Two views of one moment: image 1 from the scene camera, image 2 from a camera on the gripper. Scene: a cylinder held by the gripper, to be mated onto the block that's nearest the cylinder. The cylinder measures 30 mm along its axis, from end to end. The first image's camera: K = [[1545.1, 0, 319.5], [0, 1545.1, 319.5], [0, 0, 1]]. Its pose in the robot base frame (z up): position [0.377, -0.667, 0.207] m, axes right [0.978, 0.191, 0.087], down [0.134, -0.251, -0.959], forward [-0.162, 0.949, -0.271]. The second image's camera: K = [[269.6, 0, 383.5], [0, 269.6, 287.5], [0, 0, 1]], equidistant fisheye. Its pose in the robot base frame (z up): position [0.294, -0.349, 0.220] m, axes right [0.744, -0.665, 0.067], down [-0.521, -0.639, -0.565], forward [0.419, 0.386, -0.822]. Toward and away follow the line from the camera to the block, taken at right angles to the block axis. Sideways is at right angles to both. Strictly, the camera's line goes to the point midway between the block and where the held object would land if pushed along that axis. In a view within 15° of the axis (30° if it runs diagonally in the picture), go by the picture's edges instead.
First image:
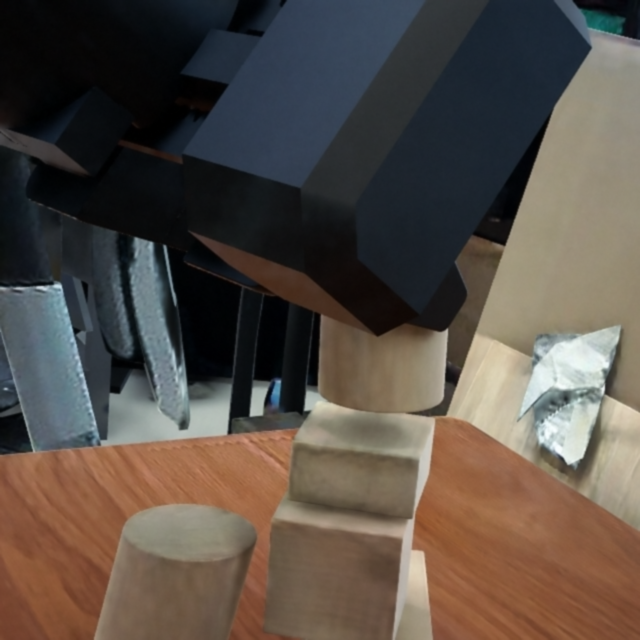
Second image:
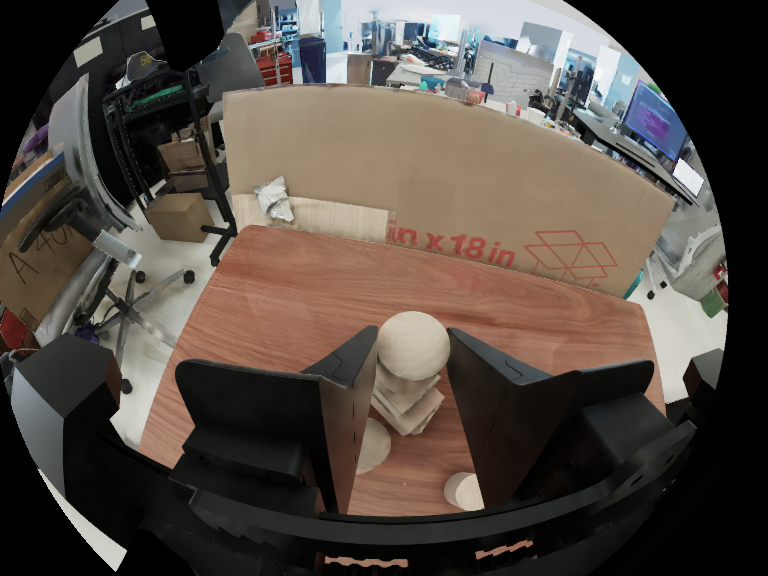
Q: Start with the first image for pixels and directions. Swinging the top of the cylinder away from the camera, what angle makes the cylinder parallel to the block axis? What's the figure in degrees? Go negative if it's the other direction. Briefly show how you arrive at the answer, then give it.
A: Bottom at x=380, y=394
10 mm back along its center line: x=383, y=352
If it were straight, that would be at x=384, y=353
The difference has a component of 0.2 px further from the camera
At about 1.26 px/mm, that's 0.2 / 1.26 = 0.2 mm
Its top leans asin(0.2 / 10) = 1° that way, so its bottom points nearer to the camera
Final answer: -1
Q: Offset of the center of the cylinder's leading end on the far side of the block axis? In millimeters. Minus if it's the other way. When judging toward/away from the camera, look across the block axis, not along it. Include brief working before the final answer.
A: The first image: bottom at x=380, y=394, block at x=366, y=427
The second image: bottom at x=406, y=366, block at x=402, y=375
Let g be the gap along the axis, d the offset away from the first image's camera, and s the offset to the right in the first image
s ≈ 2.5 mm
In the first image it looks 8.0 mm out along the axis: 0.94 g + 0.33 d = 8.0
In the second image it looks -0.1 mm across the axis (right is positive): -0.96 d + 0.26 s = -0.1
Solving: g = 8.2 mm, d = 0.8 mm
Final answer: 0.8
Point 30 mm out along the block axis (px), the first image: x=378, y=303
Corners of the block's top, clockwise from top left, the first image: x=316, y=399, x=436, y=417, x=420, y=458, x=291, y=439
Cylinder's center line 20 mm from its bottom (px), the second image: x=411, y=352
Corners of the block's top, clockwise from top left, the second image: x=361, y=372, x=403, y=338, x=441, y=377, x=401, y=415
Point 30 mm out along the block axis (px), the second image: x=411, y=355
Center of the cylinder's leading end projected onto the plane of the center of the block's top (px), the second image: x=404, y=371
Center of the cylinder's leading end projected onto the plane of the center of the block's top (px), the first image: x=376, y=427
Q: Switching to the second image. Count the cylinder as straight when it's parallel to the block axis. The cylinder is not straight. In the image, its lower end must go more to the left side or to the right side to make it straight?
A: left
